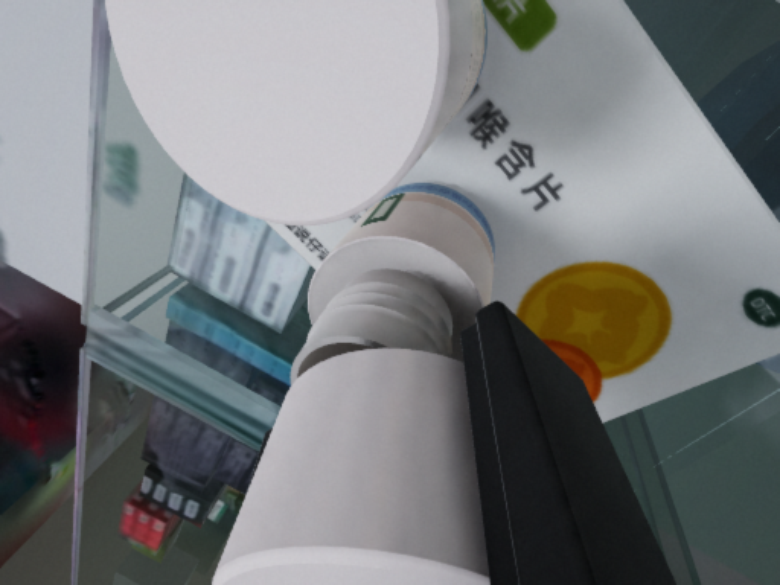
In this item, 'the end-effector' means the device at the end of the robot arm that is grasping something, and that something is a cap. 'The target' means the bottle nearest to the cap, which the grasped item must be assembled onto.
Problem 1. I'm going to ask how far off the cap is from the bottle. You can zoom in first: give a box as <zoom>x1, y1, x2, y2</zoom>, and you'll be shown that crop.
<zoom>160, 175, 570, 585</zoom>
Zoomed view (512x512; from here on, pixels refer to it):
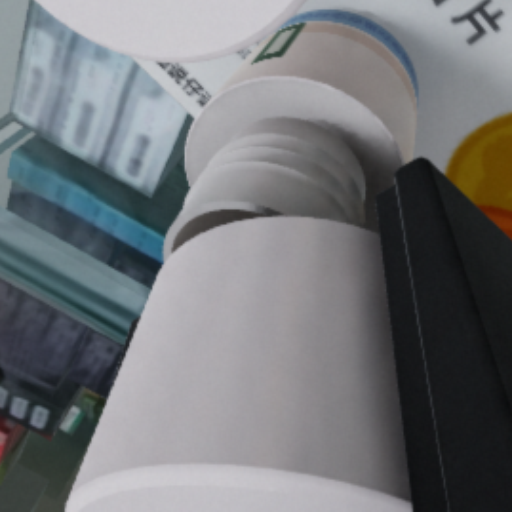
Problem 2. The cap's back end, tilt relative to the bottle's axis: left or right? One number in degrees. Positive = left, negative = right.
-9
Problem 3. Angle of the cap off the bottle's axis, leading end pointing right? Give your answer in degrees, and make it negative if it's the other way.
-9
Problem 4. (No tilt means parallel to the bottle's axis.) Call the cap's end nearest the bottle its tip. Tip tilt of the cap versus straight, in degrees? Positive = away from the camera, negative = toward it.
-4°
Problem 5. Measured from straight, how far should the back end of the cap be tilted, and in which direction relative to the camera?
4°, toward the camera
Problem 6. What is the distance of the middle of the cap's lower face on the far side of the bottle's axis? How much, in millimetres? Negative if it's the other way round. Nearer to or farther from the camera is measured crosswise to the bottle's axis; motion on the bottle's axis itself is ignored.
0.5
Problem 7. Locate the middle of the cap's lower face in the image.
(304, 325)
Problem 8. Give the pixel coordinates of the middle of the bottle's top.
(250, 278)
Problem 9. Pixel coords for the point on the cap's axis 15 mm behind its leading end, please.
(290, 444)
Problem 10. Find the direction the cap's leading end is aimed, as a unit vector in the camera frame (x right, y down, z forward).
[0.12, -0.60, 0.79]
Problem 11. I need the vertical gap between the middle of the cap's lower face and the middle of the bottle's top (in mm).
3.8 mm
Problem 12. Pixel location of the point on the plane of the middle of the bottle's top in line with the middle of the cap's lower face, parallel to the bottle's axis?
(310, 303)
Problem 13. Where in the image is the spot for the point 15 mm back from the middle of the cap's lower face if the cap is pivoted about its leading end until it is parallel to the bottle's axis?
(273, 433)
